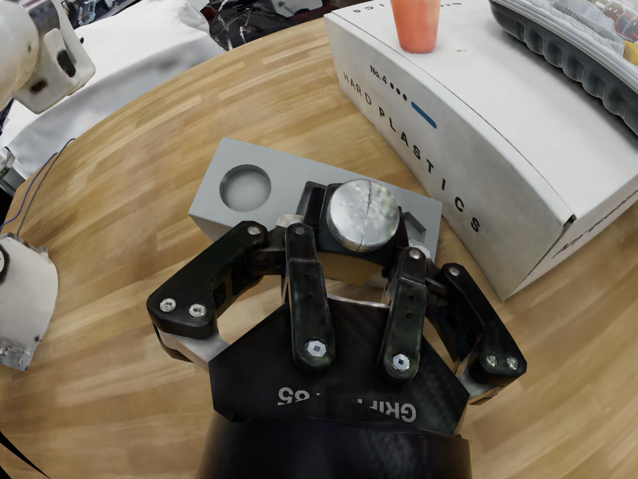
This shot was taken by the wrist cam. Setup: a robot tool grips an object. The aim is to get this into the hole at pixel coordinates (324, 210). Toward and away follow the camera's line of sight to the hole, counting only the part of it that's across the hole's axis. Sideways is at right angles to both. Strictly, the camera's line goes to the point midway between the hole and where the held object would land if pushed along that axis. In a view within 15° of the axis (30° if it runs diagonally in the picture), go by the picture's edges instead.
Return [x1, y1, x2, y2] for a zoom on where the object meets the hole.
[220, 130, 490, 400]
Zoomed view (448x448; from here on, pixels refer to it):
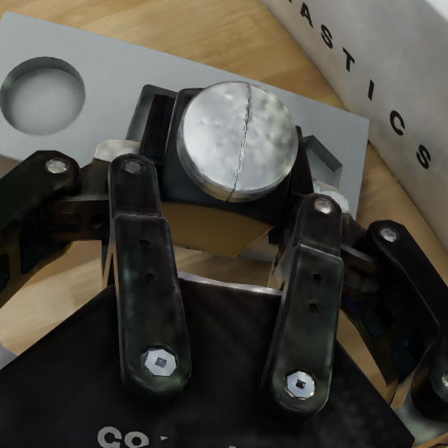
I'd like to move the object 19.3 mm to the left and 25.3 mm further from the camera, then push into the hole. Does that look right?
Not yet. Turn the object 4.2° clockwise, as seen from its back end. Then make that move, and guide it straight in.
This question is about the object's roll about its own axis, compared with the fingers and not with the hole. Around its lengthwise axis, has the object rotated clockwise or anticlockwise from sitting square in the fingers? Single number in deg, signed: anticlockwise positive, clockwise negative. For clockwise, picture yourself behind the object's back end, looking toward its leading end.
-0.8
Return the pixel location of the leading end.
(197,203)
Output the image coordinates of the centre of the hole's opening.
(174,133)
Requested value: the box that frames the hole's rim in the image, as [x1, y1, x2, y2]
[117, 82, 227, 187]
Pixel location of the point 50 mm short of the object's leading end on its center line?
(225,158)
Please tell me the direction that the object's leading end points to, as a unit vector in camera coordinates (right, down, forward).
[-0.09, 0.29, 0.95]
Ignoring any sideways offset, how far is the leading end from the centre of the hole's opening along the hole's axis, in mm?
9.0 mm
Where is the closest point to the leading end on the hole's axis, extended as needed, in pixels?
(177,124)
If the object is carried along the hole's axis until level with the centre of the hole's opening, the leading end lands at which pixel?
(194,208)
